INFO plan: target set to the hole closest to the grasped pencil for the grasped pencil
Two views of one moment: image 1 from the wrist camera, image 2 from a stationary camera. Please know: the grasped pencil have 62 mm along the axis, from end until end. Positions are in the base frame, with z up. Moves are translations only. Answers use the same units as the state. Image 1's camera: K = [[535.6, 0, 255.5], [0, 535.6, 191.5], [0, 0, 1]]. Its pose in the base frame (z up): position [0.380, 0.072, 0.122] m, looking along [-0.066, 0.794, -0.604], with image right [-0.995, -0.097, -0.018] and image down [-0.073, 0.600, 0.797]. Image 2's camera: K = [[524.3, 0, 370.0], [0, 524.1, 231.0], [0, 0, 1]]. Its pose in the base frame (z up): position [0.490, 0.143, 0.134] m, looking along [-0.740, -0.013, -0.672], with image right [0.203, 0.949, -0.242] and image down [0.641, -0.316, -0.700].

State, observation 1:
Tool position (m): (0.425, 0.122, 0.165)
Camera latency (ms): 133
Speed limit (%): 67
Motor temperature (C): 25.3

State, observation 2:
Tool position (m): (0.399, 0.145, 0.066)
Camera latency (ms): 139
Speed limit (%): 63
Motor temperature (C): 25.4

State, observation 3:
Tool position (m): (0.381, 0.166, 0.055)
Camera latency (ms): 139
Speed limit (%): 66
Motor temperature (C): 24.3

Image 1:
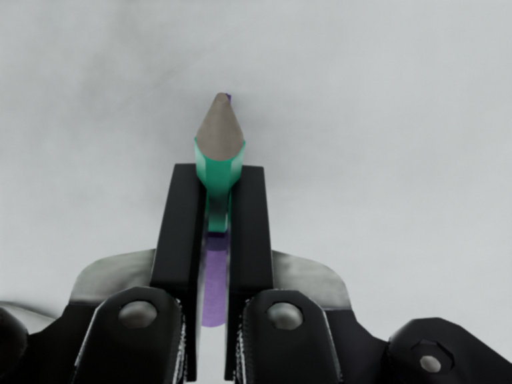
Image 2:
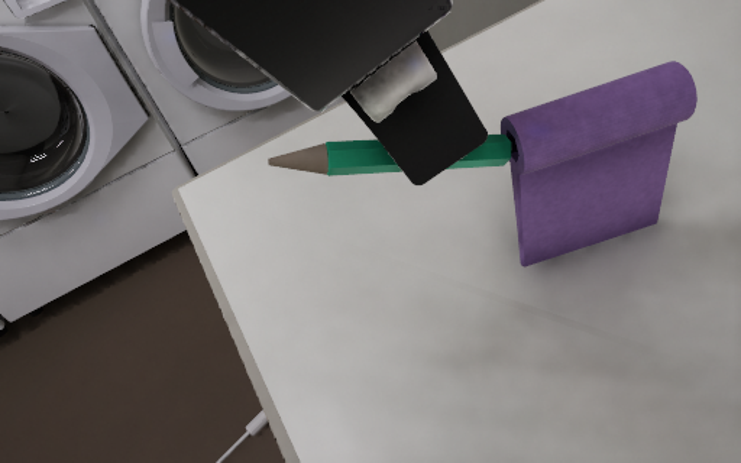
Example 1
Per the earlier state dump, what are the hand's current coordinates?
(0.381, 0.166, 0.055)
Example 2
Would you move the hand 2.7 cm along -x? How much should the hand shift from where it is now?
(-0.027, 0.000, 0.000)
